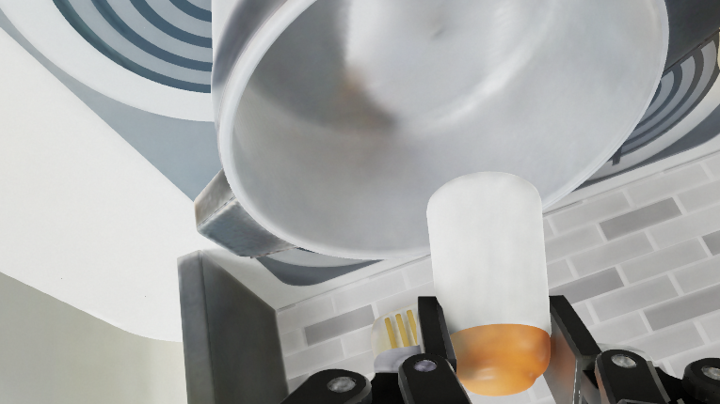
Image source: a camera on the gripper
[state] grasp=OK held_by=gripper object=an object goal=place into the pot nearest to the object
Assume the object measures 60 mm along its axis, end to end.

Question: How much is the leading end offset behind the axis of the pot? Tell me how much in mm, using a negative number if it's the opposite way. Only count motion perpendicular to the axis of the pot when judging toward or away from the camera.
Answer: 23
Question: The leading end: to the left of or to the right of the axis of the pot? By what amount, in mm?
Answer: Right, 2 mm
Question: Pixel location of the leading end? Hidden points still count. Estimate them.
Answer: (482, 200)
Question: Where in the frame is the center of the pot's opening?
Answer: (451, 141)
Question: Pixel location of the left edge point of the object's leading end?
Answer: (430, 209)
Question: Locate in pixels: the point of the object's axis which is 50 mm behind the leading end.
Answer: (496, 356)
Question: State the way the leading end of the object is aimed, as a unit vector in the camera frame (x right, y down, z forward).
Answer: [-0.03, -0.90, 0.44]
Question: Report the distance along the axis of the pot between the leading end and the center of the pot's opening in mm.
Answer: 8 mm
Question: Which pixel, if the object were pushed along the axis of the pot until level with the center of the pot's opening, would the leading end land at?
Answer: (475, 181)
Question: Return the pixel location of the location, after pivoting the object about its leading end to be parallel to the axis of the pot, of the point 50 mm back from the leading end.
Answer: (541, 347)
